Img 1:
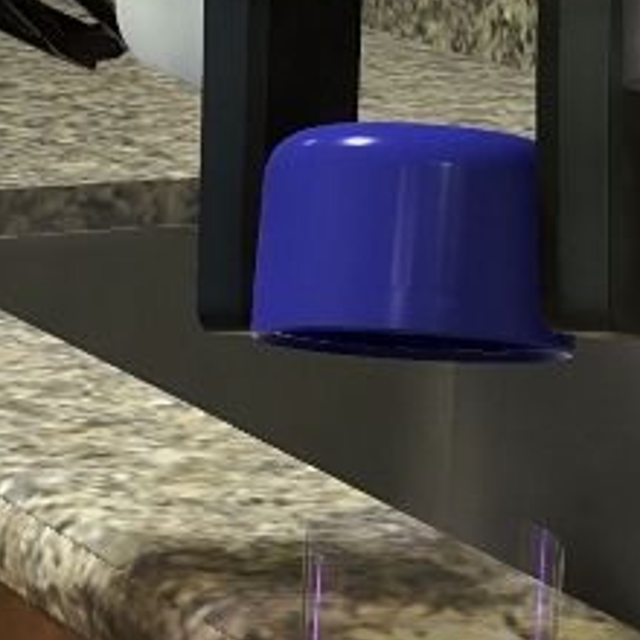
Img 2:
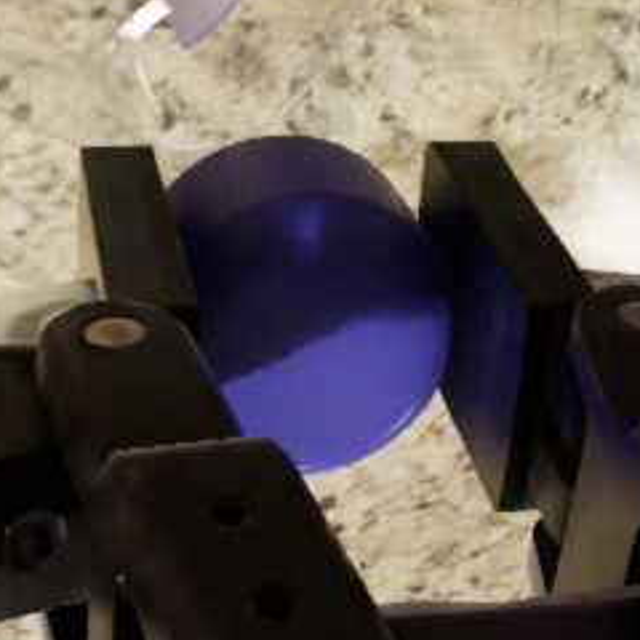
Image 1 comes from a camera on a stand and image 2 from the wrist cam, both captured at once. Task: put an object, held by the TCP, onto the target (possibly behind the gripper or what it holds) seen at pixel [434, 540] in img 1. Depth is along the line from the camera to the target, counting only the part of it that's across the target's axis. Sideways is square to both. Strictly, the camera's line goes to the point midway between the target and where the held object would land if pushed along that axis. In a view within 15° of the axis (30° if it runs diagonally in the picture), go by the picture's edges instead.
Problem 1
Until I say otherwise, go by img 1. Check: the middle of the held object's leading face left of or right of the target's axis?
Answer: left
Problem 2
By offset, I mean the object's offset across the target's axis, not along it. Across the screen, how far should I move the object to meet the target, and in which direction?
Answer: 3 mm to the right
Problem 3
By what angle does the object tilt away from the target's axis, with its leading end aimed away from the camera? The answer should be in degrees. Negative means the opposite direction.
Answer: -18.4
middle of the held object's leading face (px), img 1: (413, 348)
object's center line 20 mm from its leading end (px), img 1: (425, 142)
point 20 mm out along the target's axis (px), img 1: (446, 342)
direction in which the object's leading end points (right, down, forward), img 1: [-0.05, 1.00, -0.07]
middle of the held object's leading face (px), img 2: (275, 272)
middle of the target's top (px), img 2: (253, 156)
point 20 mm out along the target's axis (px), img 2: (304, 266)
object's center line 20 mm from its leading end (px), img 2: (313, 354)
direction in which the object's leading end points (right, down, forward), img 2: [-0.04, -0.27, 0.96]
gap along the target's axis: 19 mm
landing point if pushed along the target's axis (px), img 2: (228, 166)
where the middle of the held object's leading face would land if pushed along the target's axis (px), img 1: (402, 538)
